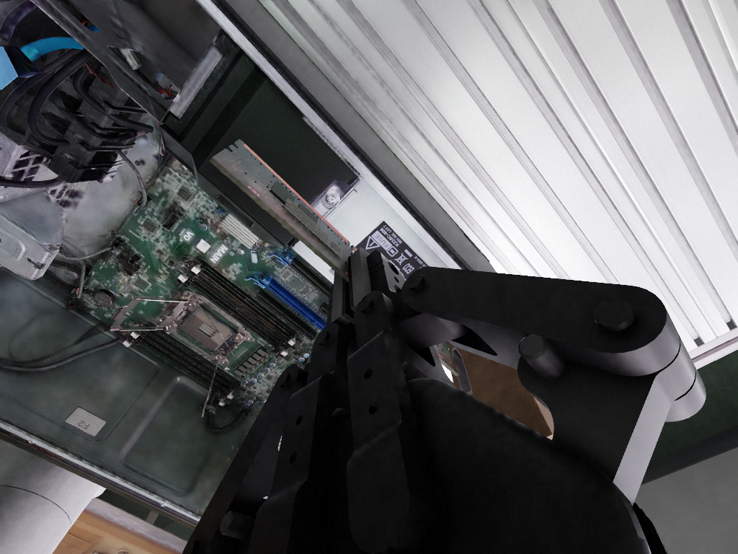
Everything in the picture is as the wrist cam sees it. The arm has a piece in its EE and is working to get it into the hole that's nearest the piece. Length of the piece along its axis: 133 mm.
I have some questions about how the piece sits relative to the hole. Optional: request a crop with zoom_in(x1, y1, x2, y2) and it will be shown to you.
zoom_in(230, 150, 560, 480)
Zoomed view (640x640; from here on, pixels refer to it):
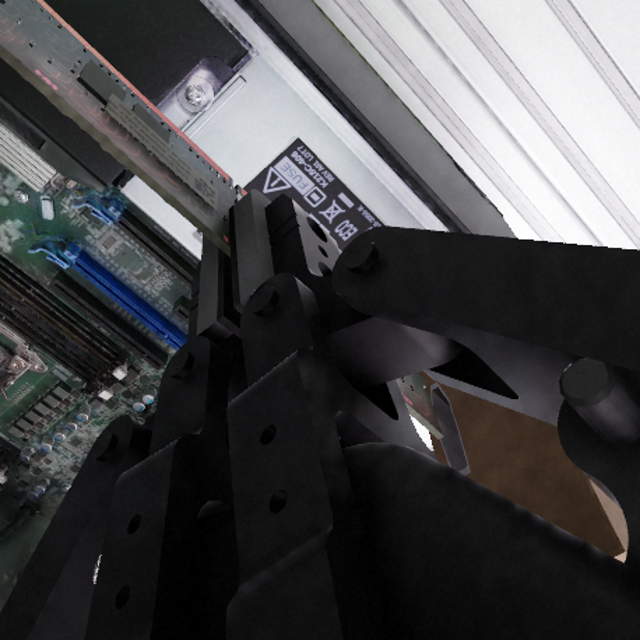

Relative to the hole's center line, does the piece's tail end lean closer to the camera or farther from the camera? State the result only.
Closer

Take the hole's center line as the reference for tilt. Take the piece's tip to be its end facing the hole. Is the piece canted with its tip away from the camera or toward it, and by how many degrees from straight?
Tip away from the camera, 6°

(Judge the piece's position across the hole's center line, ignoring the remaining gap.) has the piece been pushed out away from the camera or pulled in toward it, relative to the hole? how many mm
pulled in toward the camera, 10.9 mm

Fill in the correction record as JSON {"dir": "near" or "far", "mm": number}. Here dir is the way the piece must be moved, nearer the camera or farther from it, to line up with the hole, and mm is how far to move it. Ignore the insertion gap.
{"dir": "far", "mm": 10.9}

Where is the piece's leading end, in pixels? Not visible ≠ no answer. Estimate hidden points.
(425, 392)

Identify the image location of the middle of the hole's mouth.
(446, 426)

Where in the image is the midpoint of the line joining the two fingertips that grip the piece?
(262, 250)

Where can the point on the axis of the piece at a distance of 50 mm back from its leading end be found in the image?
(300, 277)

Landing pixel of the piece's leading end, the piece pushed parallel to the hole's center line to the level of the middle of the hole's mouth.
(474, 437)

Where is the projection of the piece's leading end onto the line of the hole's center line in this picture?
(399, 383)

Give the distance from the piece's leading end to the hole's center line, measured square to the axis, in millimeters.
11.3 mm
